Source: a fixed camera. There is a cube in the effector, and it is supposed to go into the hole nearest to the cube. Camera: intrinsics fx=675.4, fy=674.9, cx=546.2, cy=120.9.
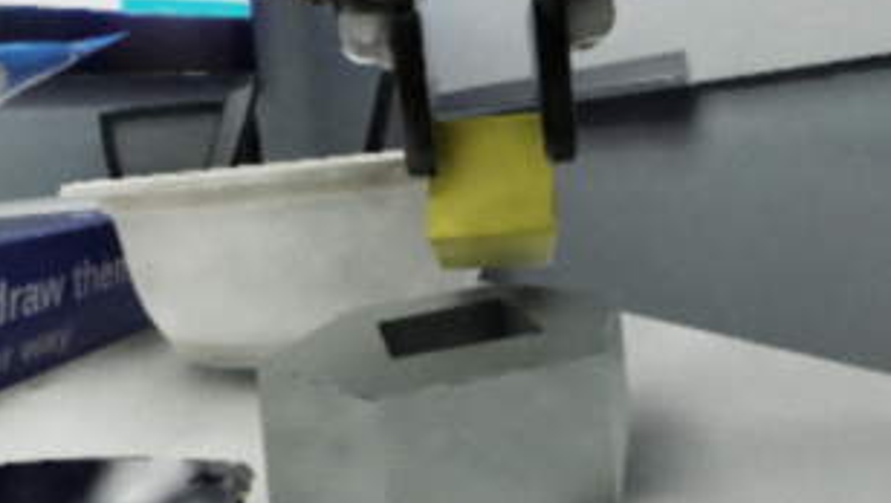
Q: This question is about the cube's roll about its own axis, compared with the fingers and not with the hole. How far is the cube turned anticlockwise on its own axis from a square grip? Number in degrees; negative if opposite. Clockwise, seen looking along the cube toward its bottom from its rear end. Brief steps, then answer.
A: Across its bottom, its midline runs from (434, 257) to (554, 251)
Square in the fingers, that would run from (434, 257) to (554, 250)
So it's rolled about 1° anticlockwise
So: 1
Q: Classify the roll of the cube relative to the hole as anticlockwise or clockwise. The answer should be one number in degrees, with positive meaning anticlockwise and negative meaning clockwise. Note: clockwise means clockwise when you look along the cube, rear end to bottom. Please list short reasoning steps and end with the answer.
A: Across its bottom, its midline runs from (434, 257) to (554, 251)
Matched to the hole, that would run from (435, 253) to (551, 255)
So it's rolled about 16° clockwise
So: -16
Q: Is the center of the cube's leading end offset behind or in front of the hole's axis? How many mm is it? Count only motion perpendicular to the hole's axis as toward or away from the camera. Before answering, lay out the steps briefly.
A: Bottom at (494, 254), hole at (454, 325)
Gap along the axis ≈ 10.5 mm
Pushed straight in, it lands at (498, 299)
Its miss has a component of 20.1 px away from the viewer
Scale that way ≈ 1.15 px/mm
Offset = 20.1 / 1.15 = 17.5 mm
So: Behind, 17.5 mm
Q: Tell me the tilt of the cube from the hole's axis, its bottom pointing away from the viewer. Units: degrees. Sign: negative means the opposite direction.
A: -24
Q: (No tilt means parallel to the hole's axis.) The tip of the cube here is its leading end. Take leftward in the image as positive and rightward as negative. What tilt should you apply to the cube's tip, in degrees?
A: -4°
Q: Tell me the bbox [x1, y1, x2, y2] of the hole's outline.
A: [376, 298, 541, 356]
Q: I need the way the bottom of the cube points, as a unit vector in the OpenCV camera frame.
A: [0.06, 0.90, -0.43]
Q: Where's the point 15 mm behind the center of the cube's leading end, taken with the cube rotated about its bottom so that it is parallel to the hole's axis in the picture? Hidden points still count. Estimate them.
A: (488, 189)
